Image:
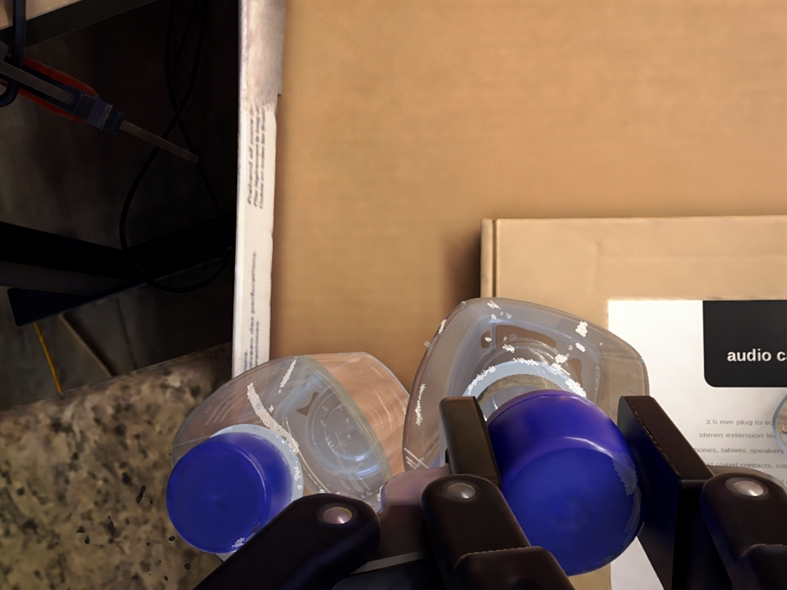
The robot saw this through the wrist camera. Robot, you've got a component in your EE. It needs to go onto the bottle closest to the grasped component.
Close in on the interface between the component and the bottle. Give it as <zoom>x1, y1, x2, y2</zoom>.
<zoom>450, 330, 690, 570</zoom>
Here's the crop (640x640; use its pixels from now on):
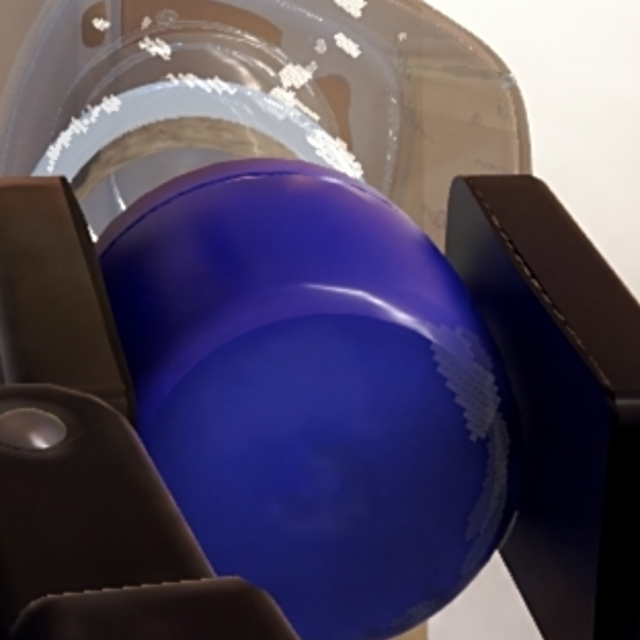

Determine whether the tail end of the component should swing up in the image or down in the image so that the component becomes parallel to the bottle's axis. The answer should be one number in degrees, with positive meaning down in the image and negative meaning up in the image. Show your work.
Leading end at [250, 335]
20 mm back along its center line: [313, 471]
If it were straight, that would be at [259, 374]
The difference has a component of 98.4 px down in the image
At about 15.28 px/mm, that's 98.4 / 15.28 = 6.4 mm
Its tail end leans asin(6.4 / 20) = 19° that way, so its leading end points up in the image
=> -19

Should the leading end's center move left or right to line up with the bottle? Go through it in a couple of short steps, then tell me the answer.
Leading end at [250, 335], bottle at [196, 290]
Gap along the axis ≈ 11.9 mm
Pushed straight on, it lands at [246, 316]
Its miss has a component of 49.5 px right
Scale that way ≈ 12.6 px/mm
Offset = 49.5 / 12.6 = 3.9 mm
=> left

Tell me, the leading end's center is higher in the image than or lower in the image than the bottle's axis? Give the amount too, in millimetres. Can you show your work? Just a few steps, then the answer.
Leading end at [250, 335], bottle at [196, 290]
Gap along the axis ≈ 11.9 mm
Pushed straight on, it lands at [246, 316]
Its miss has a component of 25.3 px down in the image
Scale that way ≈ 12.54 px/mm
Offset = 25.3 / 12.54 = 2.0 mm
=> lower, 2.0 mm

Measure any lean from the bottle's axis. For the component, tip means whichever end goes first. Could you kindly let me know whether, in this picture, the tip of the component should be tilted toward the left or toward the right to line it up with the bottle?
The tip should be tilted toward the right.

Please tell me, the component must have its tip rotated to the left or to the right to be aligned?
To the right.

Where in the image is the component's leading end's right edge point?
[446, 323]

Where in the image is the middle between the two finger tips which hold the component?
[252, 286]

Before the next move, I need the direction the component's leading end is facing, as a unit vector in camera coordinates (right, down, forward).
[-0.03, -0.26, 0.96]

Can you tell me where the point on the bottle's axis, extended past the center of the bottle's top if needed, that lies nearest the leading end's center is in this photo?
[197, 307]
